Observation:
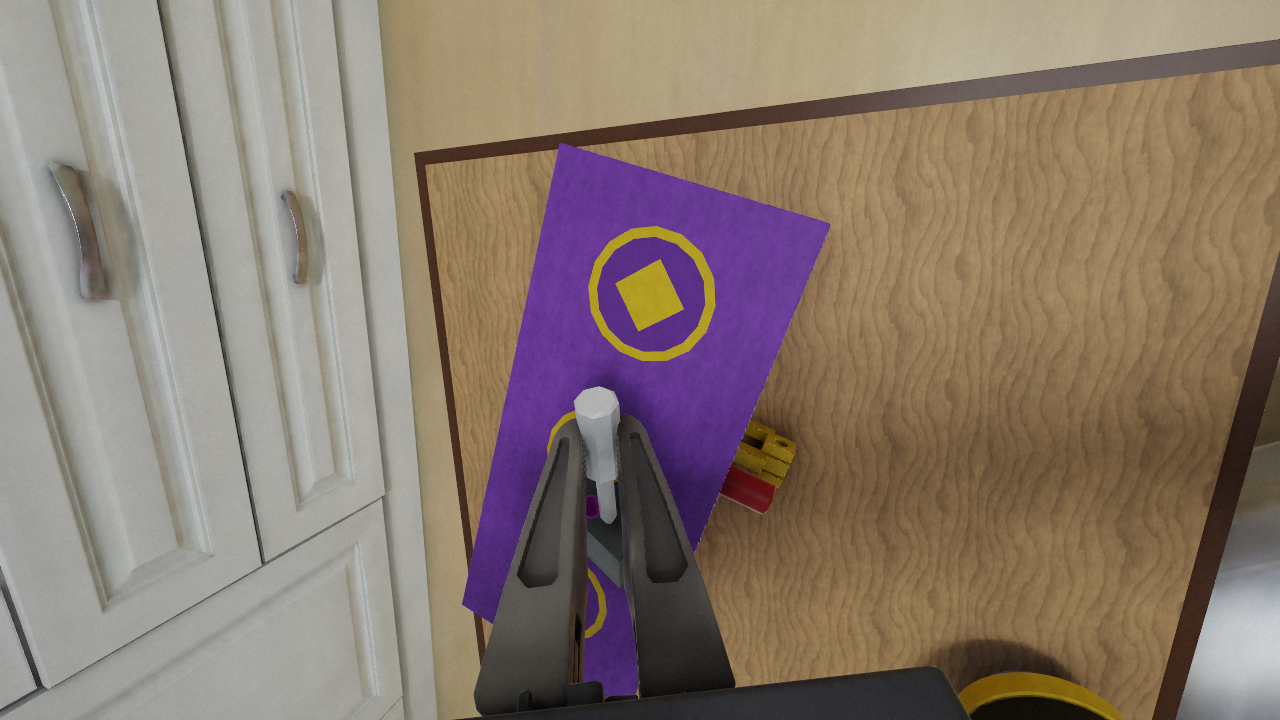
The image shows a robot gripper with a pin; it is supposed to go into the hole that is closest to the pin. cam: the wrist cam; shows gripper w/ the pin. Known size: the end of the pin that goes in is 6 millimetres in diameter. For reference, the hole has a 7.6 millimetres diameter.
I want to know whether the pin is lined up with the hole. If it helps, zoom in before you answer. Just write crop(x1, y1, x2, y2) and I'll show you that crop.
crop(550, 460, 650, 560)
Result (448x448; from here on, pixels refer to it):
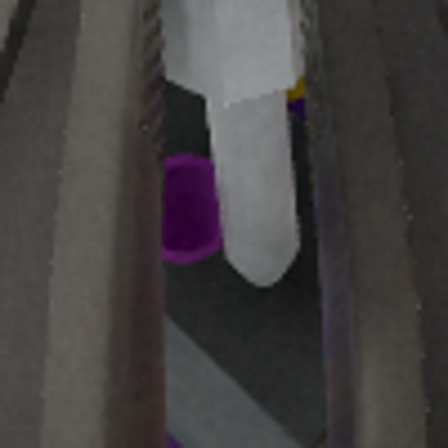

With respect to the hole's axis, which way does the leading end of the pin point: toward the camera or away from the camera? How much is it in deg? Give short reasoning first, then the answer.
Leading end at (264, 270)
30 mm back along its center line: (240, 48)
If it were straight, that would be at (254, 122)
The difference has a component of 78.6 px away from the camera
At about 12.98 px/mm, that's 78.6 / 12.98 = 6.1 mm
Its tail end leans asin(6.1 / 30) = 12° that way, so its leading end points toward the camera
=> toward, 12°

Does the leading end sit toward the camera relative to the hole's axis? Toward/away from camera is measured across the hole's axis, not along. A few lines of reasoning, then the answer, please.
Leading end at (264, 270), hole at (184, 207)
Gap along the axis ≈ 0.5 mm
Pushed straight in, it lands at (264, 272)
Its miss has a component of 75.8 px toward the camera
Scale that way ≈ 11.77 px/mm
Offset = 75.8 / 11.77 = 6.4 mm
=> yes

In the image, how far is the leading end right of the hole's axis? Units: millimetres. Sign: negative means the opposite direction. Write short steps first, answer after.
Leading end at (264, 270), hole at (184, 207)
Gap along the axis ≈ 0.5 mm
Pushed straight in, it lands at (264, 272)
Its miss has a component of 72.8 px right
Scale that way ≈ 12.09 px/mm
Offset = 72.8 / 12.09 = 6.0 mm
=> +6.0
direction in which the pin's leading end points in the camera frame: [0.02, 0.76, 0.65]
